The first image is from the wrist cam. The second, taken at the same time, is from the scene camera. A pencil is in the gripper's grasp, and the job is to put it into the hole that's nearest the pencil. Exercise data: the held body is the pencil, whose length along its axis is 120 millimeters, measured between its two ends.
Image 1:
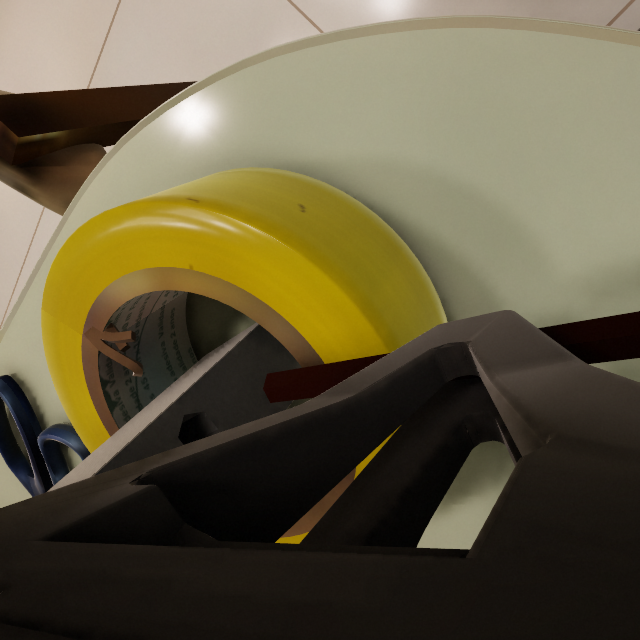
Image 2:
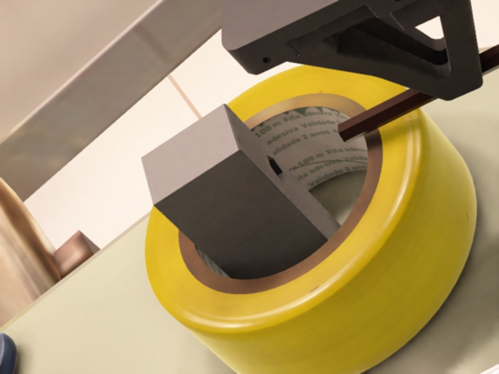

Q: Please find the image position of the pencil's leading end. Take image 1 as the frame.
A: (273, 387)
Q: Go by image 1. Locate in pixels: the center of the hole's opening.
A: (198, 433)
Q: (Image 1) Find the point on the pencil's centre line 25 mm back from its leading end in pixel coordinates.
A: (367, 374)
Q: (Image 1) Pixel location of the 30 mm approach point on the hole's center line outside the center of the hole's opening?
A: (279, 393)
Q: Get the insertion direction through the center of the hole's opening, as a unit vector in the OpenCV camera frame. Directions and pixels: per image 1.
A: [-0.72, 0.42, 0.56]
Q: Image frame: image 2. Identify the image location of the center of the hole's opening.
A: (276, 169)
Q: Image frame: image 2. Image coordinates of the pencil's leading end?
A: (343, 133)
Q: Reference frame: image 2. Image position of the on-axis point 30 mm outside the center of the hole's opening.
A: (346, 124)
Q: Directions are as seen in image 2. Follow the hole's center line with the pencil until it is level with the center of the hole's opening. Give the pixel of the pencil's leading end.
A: (281, 173)
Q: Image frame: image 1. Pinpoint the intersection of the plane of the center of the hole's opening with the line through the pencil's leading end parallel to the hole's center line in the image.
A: (205, 423)
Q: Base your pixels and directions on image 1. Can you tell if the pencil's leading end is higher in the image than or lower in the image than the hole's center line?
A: higher
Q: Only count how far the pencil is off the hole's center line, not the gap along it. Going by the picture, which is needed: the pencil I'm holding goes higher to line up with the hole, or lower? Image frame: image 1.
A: lower
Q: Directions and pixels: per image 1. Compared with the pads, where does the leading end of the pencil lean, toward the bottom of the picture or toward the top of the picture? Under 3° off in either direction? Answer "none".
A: none
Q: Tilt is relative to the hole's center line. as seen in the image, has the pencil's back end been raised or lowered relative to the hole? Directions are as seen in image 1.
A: it's been lowered.
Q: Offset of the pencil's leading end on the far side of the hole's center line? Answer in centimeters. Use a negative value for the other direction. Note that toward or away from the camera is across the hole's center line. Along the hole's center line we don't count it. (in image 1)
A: 0.31
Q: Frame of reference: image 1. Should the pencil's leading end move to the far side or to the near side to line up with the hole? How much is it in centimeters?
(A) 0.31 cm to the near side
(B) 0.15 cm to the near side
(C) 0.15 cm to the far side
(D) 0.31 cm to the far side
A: A
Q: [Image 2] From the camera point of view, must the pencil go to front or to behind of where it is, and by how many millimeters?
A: To front, 2.8 mm
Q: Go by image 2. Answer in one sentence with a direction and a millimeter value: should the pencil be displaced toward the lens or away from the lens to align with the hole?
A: It should be displaced 2.8 mm toward the lens.
